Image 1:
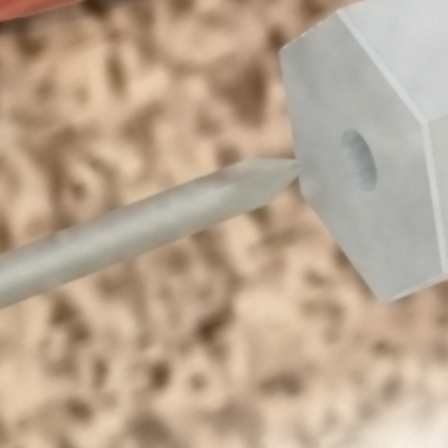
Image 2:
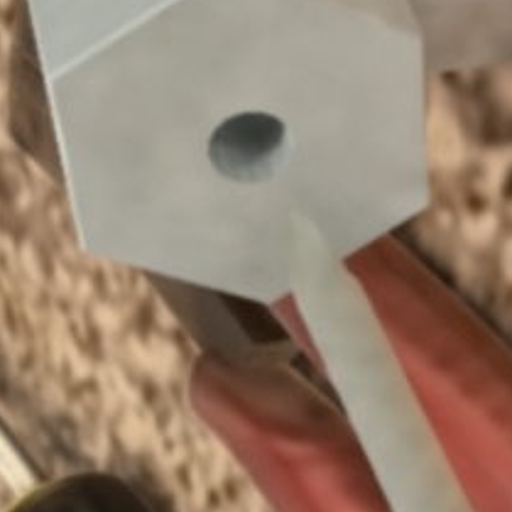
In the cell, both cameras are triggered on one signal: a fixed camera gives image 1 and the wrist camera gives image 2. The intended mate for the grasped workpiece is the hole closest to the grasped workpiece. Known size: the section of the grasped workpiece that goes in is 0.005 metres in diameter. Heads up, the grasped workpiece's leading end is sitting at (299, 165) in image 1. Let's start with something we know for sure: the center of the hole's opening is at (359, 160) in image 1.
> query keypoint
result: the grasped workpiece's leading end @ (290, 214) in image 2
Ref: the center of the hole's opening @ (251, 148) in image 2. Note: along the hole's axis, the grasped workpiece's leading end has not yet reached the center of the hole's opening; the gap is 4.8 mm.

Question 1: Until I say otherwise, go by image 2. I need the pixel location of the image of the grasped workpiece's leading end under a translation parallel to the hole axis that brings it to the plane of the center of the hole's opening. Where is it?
(278, 178)

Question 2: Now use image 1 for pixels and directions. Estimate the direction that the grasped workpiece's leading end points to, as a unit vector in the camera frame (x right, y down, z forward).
[0.86, -0.35, 0.37]

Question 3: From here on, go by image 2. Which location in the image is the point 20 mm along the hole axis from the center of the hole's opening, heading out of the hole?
(301, 309)

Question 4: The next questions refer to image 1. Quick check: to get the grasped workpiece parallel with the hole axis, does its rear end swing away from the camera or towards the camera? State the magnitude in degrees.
Towards, 6.6 degrees

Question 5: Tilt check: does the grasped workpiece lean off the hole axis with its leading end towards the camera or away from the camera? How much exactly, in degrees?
Towards, 6.6 degrees

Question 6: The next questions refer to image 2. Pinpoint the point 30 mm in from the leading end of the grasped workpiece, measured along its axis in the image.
(419, 481)

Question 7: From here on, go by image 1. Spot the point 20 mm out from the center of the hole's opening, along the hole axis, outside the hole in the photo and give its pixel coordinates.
(184, 225)

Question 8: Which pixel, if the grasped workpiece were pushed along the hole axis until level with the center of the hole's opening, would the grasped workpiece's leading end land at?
(340, 150)

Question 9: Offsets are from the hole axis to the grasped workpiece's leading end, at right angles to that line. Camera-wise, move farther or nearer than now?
Nearer

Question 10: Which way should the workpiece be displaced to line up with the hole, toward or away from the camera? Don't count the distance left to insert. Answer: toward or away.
toward

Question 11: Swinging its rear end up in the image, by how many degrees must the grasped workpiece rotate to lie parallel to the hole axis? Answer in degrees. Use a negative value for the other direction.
+1.1
